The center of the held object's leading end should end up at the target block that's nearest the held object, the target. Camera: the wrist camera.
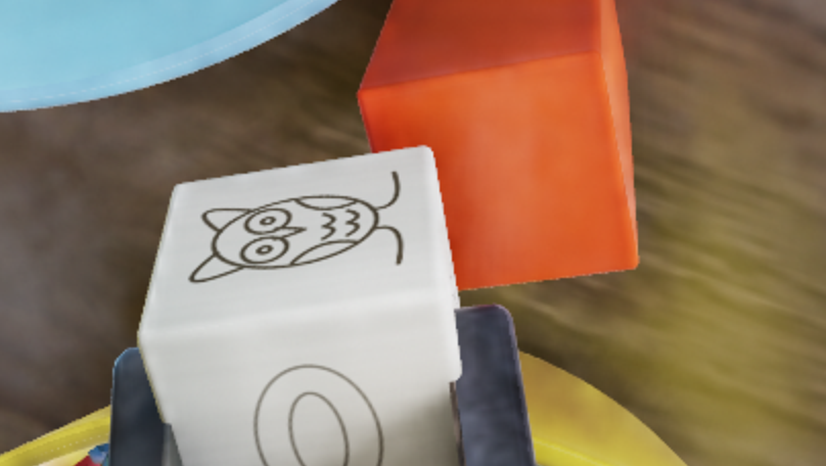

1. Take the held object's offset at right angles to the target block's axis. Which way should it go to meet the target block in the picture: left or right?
Right

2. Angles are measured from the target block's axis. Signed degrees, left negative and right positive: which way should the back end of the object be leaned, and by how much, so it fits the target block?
-9°

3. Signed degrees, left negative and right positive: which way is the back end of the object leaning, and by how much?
+9°

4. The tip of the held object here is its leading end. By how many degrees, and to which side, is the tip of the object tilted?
9° to the left

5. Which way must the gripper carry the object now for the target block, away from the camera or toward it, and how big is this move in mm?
Toward the camera, 12.4 mm.

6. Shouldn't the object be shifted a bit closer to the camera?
Yes

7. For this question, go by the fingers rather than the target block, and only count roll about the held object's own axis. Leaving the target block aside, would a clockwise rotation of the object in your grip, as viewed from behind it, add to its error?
No

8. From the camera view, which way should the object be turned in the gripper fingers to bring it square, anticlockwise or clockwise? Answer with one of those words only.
clockwise

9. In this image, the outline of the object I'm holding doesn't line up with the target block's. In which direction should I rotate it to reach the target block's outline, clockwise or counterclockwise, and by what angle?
Counterclockwise, 4°.
